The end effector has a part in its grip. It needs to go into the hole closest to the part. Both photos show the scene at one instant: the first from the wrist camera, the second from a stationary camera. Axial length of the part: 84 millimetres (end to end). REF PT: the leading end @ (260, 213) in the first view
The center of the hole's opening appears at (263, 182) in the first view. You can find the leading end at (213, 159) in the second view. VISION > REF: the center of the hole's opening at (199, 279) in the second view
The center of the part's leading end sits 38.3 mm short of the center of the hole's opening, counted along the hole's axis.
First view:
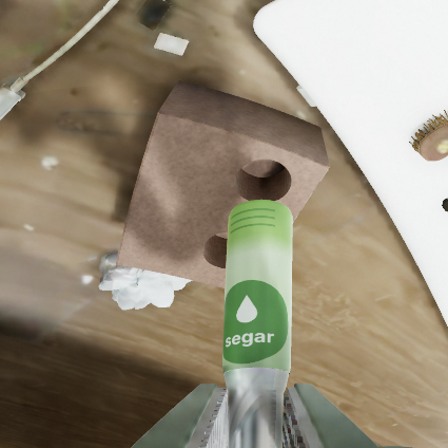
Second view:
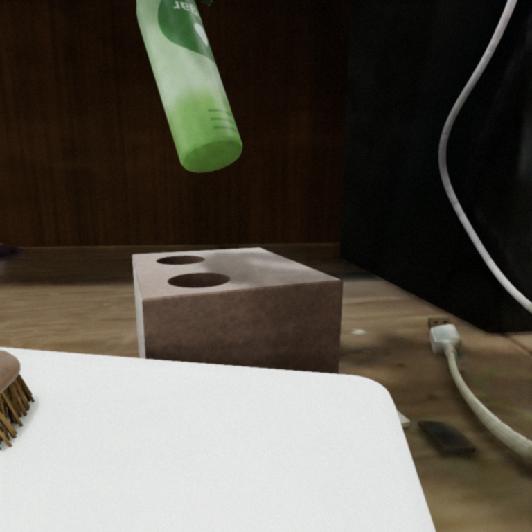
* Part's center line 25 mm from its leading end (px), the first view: (259, 283)
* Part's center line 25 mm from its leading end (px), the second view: (189, 85)
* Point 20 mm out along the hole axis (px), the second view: (197, 219)
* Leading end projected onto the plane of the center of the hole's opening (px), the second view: (216, 284)
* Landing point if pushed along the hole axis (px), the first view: (262, 163)

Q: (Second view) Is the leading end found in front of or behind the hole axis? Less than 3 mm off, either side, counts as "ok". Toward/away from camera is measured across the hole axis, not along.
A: In front

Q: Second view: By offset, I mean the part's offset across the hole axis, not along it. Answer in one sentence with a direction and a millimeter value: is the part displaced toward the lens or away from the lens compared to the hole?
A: It is displaced 7.0 mm toward the lens.

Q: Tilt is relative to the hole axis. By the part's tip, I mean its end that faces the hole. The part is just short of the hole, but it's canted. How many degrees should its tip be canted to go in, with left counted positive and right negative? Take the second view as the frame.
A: +15°

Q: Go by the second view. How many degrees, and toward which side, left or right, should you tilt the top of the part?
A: 15 degrees, right

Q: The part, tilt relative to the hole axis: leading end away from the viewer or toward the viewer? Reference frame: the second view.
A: Toward

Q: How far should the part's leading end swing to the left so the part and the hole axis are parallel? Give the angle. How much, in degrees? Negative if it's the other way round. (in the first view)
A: -1
